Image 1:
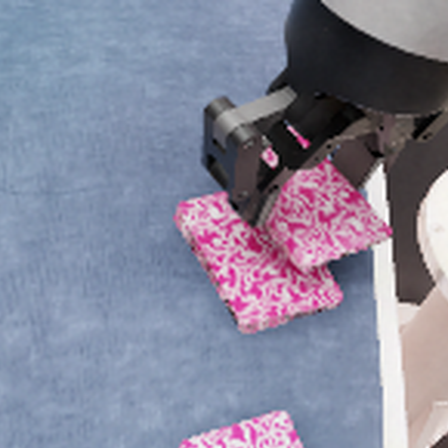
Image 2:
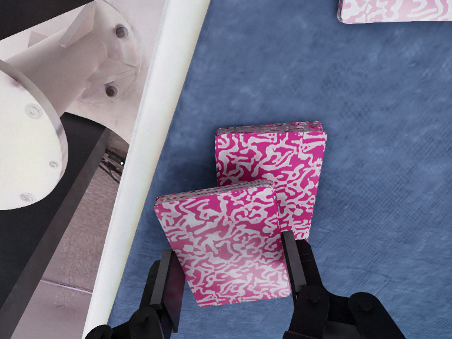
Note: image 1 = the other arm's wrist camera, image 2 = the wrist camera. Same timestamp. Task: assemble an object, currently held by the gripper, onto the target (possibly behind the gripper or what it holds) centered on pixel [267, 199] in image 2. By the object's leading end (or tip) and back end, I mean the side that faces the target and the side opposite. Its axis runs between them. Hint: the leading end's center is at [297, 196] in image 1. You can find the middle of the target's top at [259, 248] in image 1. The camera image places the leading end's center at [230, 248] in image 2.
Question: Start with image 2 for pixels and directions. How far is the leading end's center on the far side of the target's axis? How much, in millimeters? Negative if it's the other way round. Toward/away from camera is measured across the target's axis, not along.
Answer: +10.7
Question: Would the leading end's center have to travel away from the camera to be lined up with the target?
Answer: No
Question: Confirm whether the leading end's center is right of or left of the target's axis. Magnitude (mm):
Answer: Left, 25.5 mm
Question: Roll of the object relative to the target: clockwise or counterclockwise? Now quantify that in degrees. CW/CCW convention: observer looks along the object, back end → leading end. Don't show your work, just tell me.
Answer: Counterclockwise, 11.0 deg
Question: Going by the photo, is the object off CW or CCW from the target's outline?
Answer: It's off 11.0° CCW.
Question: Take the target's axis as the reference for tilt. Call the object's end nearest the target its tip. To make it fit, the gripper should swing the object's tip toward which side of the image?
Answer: Left
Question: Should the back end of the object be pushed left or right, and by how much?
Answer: Right, 3.1°
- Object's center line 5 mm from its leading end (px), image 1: [299, 191]
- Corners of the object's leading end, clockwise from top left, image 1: [200, 160], [292, 129], [392, 239], [301, 273]
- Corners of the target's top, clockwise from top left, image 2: [216, 134], [329, 131], [307, 248], [220, 252]
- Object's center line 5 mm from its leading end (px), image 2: [230, 255]
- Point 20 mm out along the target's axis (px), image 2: [273, 223]
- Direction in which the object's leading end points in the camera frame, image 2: [0.00, -0.57, 0.82]
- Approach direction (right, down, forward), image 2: [-0.05, -0.56, 0.83]
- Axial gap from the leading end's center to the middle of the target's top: 23.7 mm
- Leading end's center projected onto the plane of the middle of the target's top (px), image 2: [228, 219]
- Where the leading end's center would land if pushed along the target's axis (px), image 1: [289, 219]
